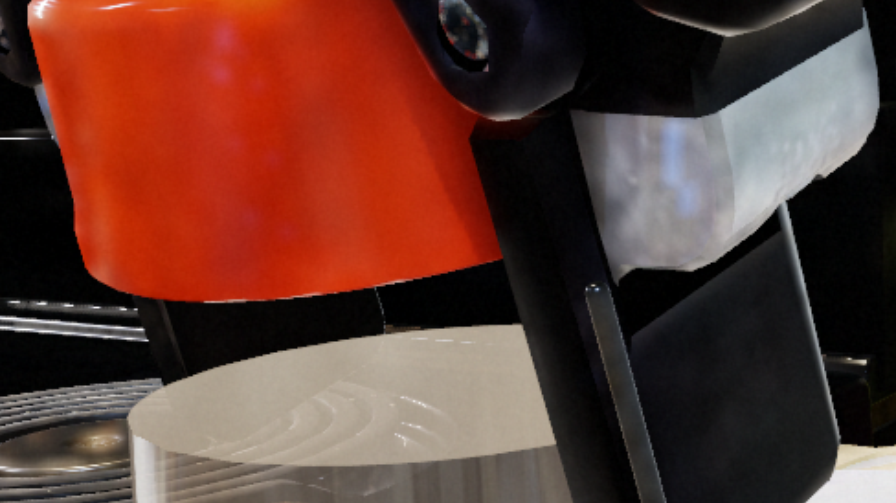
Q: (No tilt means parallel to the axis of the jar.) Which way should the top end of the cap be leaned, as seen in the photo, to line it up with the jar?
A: Right
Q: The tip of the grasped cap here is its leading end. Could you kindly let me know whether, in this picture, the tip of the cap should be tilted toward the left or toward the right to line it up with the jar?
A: The tip should be tilted toward the left.
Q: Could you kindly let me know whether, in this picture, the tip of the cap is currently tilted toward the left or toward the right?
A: The tip is tilted toward the right.
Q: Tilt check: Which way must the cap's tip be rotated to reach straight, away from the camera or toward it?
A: The tip must be rotated 11° toward the camera.
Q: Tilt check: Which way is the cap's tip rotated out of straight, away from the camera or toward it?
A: The tip is rotated 11° away from the camera.
